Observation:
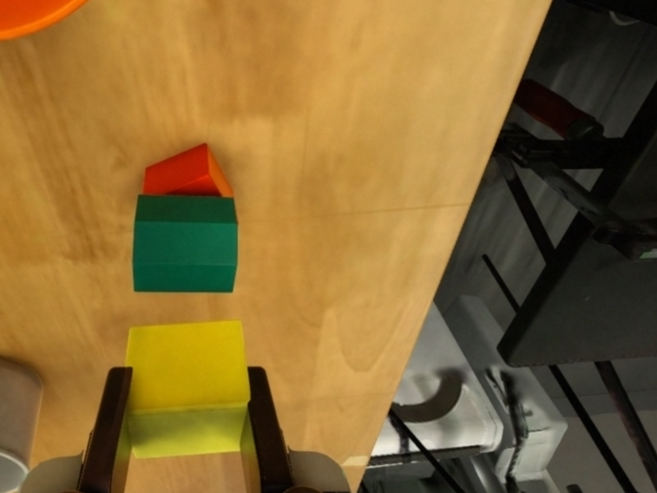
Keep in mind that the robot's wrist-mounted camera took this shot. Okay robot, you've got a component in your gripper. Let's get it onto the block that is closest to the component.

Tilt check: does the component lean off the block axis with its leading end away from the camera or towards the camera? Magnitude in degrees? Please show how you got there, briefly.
If it were straight, the component would be seen about 57° from end-on
It's seen about 57° from end-on
Its rear end leans 57 - 57 = 0°
Answer: 0°
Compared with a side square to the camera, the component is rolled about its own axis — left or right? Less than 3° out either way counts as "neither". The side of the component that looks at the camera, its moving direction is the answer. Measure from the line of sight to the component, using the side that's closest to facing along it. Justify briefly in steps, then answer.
Across its leading end, its midline runs from (137, 350) to (240, 342)
Square to the camera, that would run from (137, 347) to (240, 344)
So it's rolled about 4° left
Answer: left
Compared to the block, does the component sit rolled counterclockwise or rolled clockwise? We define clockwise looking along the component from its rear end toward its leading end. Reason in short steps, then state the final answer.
Across its leading end, its midline runs from (137, 350) to (240, 342)
Matched to the block, that would run from (137, 346) to (240, 346)
So it's rolled about 8° counterclockwise
Answer: counterclockwise
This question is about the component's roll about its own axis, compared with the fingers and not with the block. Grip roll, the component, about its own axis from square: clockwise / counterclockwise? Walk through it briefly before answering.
Across its leading end, its midline runs from (137, 350) to (240, 342)
Square in the fingers, that would run from (137, 347) to (240, 345)
So it's rolled about 6° counterclockwise
Answer: counterclockwise
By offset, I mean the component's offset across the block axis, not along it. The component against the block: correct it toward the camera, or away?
toward the camera
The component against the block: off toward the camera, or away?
away
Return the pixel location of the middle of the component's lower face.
(189, 346)
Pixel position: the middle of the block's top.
(184, 278)
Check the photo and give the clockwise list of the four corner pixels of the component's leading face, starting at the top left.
(130, 322), (240, 314), (240, 367), (144, 374)
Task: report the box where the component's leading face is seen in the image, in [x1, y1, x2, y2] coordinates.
[130, 314, 240, 374]
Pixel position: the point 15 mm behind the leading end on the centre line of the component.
(189, 390)
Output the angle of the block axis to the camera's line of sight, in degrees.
49°
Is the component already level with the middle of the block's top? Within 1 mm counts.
no
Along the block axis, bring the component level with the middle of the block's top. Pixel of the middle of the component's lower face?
(188, 286)
